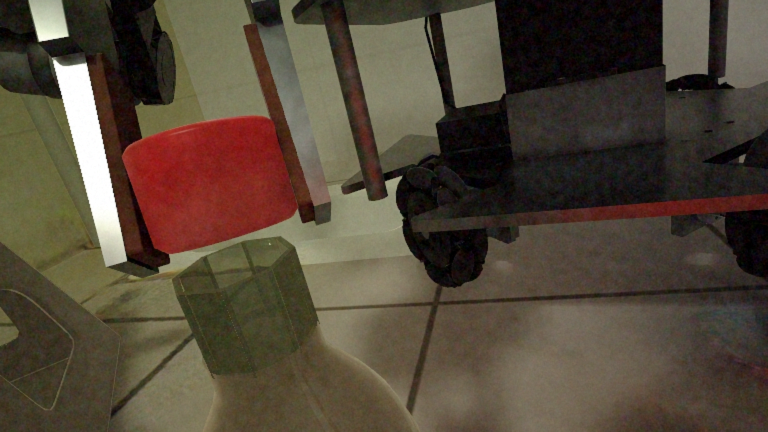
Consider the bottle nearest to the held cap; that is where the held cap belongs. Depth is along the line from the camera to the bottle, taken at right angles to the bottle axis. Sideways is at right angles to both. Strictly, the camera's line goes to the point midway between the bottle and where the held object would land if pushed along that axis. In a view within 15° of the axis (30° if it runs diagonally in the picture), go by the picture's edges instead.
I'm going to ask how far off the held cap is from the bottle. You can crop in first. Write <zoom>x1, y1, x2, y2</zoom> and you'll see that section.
<zoom>110, 80, 350, 320</zoom>
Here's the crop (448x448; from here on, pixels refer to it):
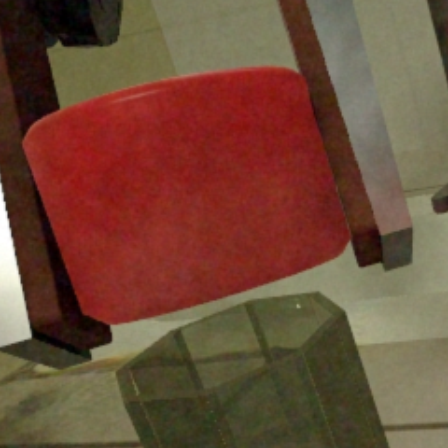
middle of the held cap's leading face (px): [230, 285]
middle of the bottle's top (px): [231, 341]
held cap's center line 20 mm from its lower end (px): [177, 122]
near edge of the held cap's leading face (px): [237, 295]
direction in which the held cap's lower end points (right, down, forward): [0.26, 0.96, 0.13]
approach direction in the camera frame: [0.22, 0.92, 0.33]
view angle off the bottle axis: 71 degrees
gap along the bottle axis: 4.2 mm
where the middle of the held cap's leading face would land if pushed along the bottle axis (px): [242, 316]
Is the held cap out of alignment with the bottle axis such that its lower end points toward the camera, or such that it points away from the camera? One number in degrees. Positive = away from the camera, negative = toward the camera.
-11
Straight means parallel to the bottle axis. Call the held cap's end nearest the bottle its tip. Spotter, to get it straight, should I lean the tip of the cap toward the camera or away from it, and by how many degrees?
Away from the camera, 11°
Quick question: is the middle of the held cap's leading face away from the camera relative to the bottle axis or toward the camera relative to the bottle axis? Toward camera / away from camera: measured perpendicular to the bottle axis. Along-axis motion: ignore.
away
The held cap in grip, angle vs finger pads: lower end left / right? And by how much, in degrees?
0 degrees
